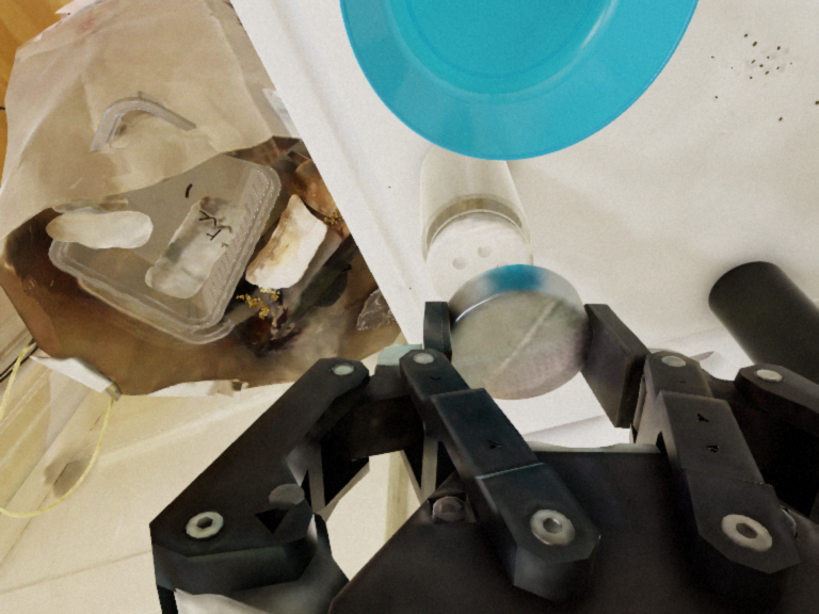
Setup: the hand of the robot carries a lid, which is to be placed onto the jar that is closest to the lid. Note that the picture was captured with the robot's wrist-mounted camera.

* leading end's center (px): (511, 321)
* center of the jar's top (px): (480, 271)
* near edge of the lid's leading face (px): (501, 264)
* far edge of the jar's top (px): (489, 312)
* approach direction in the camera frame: [0.01, -0.59, 0.80]
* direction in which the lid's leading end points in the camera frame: [0.02, -0.61, 0.79]
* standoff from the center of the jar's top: 26 mm
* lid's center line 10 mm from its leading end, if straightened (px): (516, 341)
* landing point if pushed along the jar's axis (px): (501, 276)

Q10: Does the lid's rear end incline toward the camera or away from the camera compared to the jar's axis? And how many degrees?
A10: away, 1.0 degrees

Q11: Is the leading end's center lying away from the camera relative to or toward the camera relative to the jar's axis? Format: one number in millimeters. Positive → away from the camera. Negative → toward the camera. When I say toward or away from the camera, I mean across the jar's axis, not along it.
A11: 4

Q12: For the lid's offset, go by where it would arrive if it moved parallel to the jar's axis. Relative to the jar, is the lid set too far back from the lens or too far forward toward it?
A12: Too far back from the lens, 4 mm.
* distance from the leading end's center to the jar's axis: 8 mm
